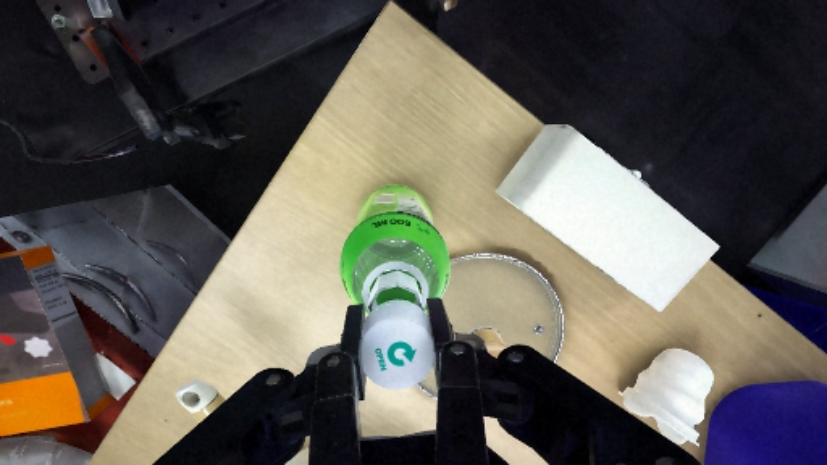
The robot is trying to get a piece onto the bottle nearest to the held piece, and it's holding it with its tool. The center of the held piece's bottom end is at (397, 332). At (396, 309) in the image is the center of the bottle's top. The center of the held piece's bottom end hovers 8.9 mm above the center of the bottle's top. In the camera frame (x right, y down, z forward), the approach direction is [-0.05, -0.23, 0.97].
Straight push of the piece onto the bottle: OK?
Not yet. Swing the piece's tail end 5° farther from the camera, pivoting on its leading end. Move the piece 7 mm closer to the camera. Then guide it straight on.
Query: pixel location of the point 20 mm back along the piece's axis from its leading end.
(397, 353)
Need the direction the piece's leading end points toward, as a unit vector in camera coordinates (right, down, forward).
[-0.04, -0.15, 0.99]
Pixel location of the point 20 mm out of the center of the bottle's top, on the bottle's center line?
(396, 330)
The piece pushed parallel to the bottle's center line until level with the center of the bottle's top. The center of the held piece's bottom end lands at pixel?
(397, 323)
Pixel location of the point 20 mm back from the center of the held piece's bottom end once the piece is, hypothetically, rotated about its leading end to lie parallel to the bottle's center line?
(397, 357)
